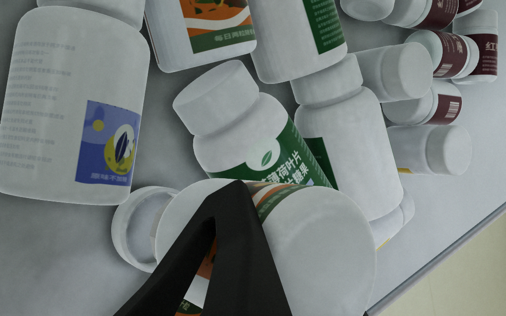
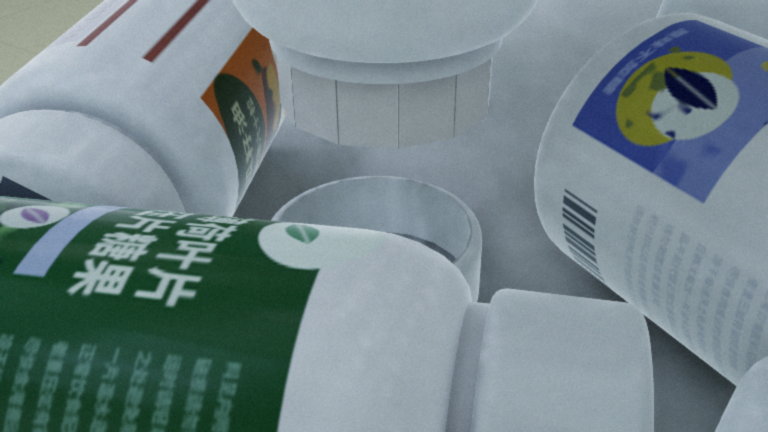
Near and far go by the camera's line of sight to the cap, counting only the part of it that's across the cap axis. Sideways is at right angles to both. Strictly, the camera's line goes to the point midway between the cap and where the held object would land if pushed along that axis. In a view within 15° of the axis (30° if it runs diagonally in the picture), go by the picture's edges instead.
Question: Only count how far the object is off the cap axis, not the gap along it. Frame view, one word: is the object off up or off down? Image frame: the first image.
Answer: up
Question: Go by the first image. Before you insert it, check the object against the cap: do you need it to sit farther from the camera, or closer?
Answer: Farther
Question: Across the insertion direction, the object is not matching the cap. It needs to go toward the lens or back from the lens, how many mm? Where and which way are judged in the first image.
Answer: Back from the lens, 2.9 mm.
